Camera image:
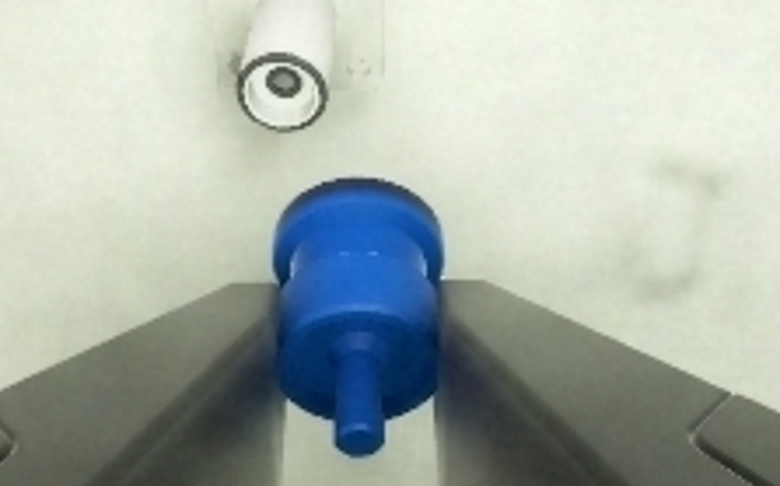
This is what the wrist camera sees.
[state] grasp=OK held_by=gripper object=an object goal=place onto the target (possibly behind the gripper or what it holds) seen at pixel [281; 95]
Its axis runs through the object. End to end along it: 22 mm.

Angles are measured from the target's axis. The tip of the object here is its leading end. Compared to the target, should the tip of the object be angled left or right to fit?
Right.
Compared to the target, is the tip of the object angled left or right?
Left.
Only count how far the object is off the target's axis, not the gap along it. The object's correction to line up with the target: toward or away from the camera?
Toward
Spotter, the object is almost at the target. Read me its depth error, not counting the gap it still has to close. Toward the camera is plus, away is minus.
-3 mm
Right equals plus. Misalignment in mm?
8 mm
